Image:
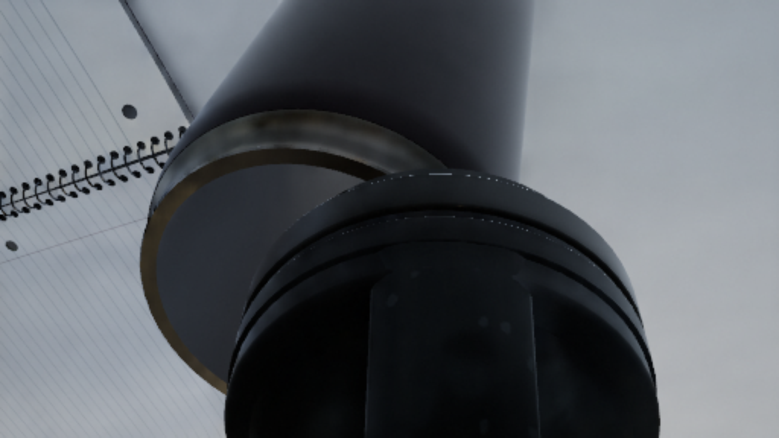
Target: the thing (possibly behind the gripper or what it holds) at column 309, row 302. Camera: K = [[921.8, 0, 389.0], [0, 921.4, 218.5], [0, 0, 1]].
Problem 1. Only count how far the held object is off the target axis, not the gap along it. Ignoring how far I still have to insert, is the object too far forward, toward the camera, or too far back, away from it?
It's too far forward.
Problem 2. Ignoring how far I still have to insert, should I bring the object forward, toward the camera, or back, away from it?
I should bring it back.
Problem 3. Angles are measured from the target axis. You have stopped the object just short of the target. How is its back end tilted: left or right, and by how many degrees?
Right, 7°
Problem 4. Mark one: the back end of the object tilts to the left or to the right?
right
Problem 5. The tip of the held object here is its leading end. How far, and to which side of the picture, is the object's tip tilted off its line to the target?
7° to the left
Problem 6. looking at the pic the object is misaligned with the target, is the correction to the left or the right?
to the left
